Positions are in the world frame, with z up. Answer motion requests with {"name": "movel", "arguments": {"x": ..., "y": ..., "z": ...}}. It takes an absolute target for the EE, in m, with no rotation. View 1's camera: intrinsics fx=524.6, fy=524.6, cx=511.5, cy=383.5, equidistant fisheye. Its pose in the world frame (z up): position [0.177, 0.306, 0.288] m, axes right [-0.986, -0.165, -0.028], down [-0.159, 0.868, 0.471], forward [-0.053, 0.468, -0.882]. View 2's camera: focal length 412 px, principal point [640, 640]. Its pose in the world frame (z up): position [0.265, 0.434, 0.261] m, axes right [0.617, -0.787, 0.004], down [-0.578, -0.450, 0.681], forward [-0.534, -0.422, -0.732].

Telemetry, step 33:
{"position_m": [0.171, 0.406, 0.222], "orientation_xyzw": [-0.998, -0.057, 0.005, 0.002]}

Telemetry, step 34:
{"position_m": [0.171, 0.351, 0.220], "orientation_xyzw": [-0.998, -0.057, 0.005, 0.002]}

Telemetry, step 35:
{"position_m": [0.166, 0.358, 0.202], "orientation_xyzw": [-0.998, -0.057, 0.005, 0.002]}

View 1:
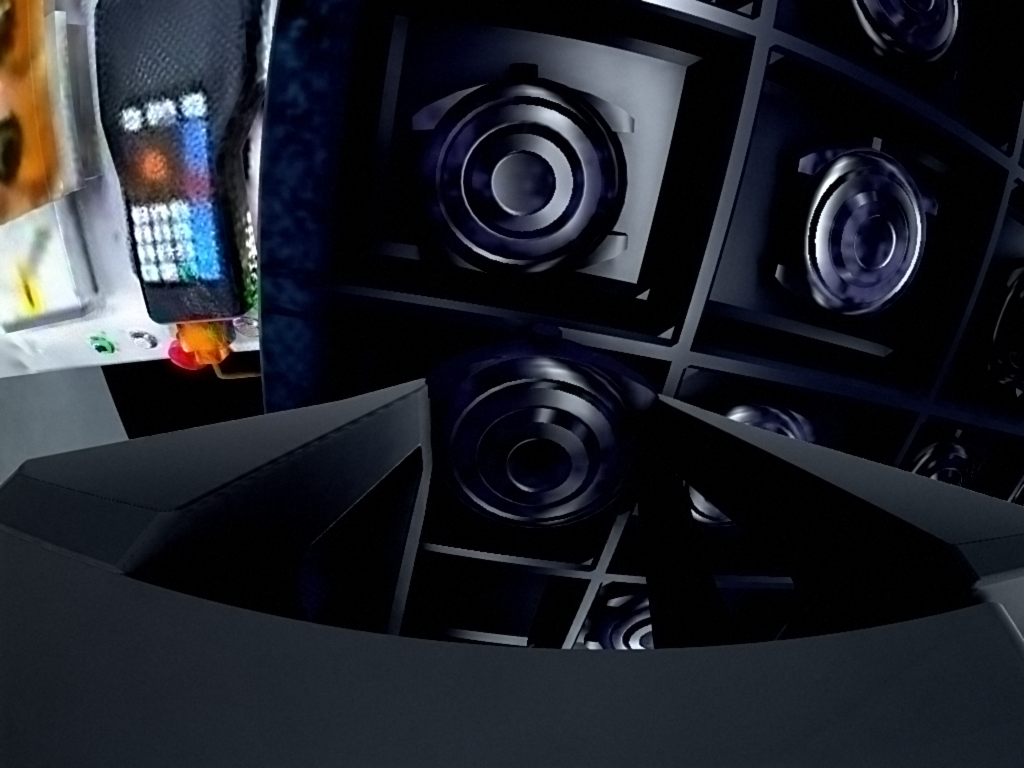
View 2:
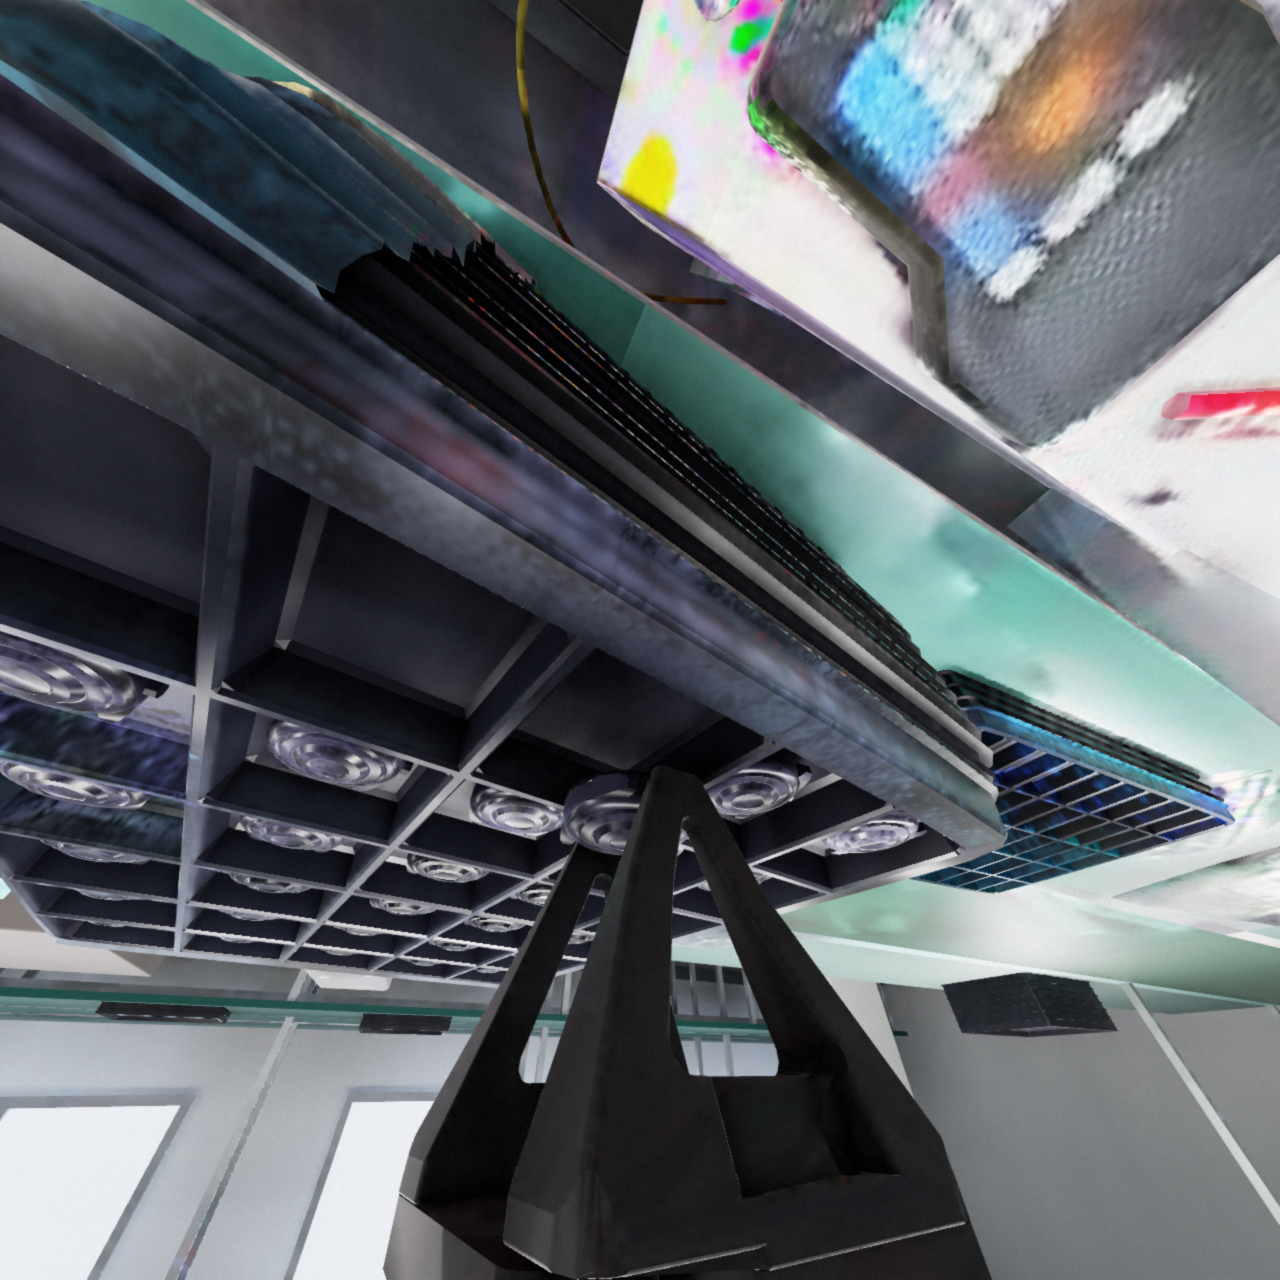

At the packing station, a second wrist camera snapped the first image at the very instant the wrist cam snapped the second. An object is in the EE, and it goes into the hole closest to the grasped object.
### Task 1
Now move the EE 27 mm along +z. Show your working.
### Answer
Now at [0.166, 0.358, 0.202]
Move by [0.000, 0.000, 0.027]
x: 0.166 + 0.000 = 0.166
y: 0.358 + 0.000 = 0.358
z: 0.202 + 0.027 = 0.229
Final answer: {"name": "movel", "arguments": {"x": 0.166, "y": 0.358, "z": 0.229}}
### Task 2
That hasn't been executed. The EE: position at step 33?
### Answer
[0.171, 0.406, 0.222]
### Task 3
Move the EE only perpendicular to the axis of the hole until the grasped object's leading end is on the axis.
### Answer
{"name": "movel", "arguments": {"x": 0.177, "y": 0.371, "z": 0.202}}
